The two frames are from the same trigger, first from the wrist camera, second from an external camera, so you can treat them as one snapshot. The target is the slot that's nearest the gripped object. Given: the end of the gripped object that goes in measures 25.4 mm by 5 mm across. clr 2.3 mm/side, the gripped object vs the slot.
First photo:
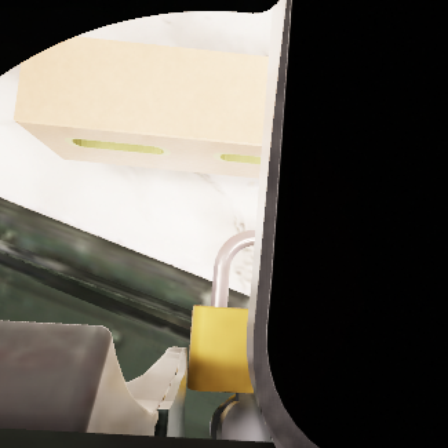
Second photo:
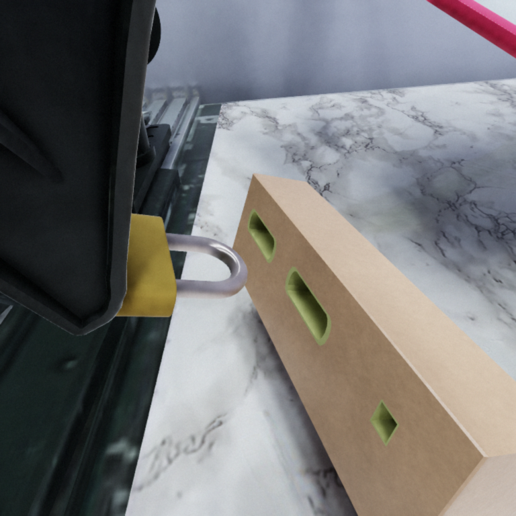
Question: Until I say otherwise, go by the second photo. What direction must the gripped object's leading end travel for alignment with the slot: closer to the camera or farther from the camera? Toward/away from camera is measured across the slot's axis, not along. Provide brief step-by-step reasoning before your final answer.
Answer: The second photo: leading end at [245, 268], slot at [305, 303]
The first photo: leading end at [257, 229], slot at [264, 161]
Let g be the gap along the axis, d the offset away from the second photo's camera, and s the offset downward in the second photo
s ≈ -9.8 mm
In the second photo it looks 18.2 mm out along the axis: 0.87 g + 0.5 d + 0.02 s = 18.2
In the first photo it looks -0.1 mm across the axis (right is positive): -0.85 d + 0.53 s = -0.1
Solving: g = 24.6 mm, d = -6.0 mm
Final answer: Farther
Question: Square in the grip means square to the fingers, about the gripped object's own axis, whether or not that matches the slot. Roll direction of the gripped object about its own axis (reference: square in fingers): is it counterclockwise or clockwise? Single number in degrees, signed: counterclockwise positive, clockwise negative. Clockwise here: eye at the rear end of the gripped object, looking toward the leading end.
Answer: -7
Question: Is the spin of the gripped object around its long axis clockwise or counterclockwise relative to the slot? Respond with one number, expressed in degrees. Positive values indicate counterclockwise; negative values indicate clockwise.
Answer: -8
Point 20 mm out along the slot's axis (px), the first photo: [259, 220]
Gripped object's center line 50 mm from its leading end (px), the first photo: [246, 395]
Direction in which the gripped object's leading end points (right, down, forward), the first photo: [0.07, -0.99, 0.11]
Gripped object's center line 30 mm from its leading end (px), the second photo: [144, 261]
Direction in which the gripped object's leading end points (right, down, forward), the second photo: [0.91, 0.08, 0.42]
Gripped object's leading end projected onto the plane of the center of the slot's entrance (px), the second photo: [316, 274]
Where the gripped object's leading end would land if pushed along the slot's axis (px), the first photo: [265, 151]
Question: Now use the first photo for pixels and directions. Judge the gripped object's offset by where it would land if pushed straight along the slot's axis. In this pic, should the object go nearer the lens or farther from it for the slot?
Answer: Farther
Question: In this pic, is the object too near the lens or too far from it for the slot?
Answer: Too near
